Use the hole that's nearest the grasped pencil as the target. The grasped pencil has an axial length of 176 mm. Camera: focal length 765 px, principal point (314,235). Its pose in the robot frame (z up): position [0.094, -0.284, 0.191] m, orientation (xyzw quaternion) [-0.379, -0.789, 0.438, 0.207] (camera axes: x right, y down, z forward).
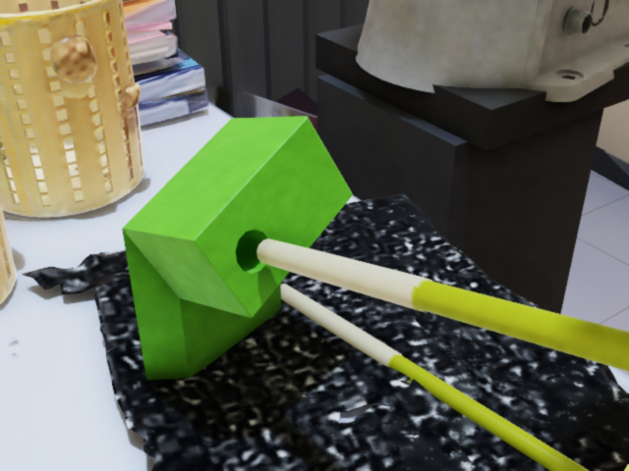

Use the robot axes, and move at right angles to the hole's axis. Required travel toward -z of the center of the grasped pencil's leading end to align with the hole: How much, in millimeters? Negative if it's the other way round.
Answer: -0.3
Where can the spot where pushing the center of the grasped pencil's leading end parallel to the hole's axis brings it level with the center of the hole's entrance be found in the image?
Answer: (258,249)
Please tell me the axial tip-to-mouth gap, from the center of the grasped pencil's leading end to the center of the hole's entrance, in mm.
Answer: 2.6
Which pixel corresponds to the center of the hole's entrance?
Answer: (253,251)
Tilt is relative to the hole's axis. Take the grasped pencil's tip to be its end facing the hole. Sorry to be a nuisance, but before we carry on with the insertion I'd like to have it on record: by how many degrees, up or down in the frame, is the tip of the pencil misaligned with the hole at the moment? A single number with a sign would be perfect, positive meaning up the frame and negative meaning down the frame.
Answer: +4°
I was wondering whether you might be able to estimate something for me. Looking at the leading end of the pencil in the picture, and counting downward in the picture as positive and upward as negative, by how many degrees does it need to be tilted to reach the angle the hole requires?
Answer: +4°
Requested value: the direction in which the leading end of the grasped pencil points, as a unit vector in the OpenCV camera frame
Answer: [-0.63, -0.15, 0.77]
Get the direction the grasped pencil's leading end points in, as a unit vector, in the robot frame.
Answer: [-0.17, -0.94, -0.28]
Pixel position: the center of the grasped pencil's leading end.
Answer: (264,250)
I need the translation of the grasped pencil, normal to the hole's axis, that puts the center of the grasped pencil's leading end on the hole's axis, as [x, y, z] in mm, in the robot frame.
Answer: [1.9, -0.3, 0.3]
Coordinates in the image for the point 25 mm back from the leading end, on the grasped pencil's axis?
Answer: (318,265)
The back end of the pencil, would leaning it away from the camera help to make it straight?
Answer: Yes
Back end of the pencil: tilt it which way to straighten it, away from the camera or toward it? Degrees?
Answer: Away from the camera, 3°
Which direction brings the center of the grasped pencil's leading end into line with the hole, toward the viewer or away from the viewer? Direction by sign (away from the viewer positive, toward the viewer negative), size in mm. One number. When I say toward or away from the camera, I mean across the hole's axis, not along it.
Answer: -1.8
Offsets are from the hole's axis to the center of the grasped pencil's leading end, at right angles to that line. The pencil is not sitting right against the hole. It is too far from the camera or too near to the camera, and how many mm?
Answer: Too far from the camera, by 1.8 mm.
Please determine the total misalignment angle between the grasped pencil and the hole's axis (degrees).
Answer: 5
